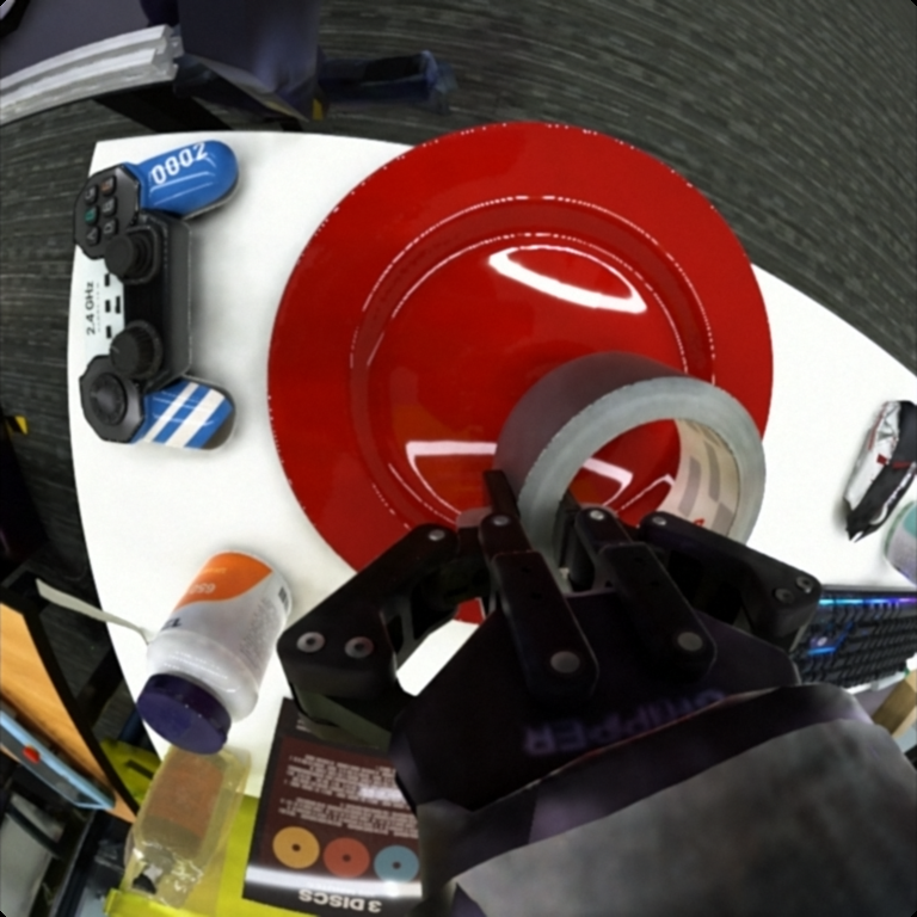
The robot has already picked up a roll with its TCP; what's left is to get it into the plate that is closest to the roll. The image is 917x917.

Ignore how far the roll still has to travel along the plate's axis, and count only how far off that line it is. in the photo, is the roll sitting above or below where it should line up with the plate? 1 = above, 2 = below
2
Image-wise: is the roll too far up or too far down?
Too far down
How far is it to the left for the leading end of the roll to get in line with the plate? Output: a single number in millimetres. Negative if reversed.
23
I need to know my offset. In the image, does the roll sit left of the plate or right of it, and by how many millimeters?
Right of it, 23 mm
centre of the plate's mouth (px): (549, 409)
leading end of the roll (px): (607, 467)
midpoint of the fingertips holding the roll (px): (518, 491)
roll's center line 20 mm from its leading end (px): (625, 487)
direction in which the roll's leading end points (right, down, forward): [-0.07, -0.37, 0.93]
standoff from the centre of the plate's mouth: 21 mm
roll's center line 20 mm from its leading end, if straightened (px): (625, 486)
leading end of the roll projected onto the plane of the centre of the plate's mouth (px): (592, 451)
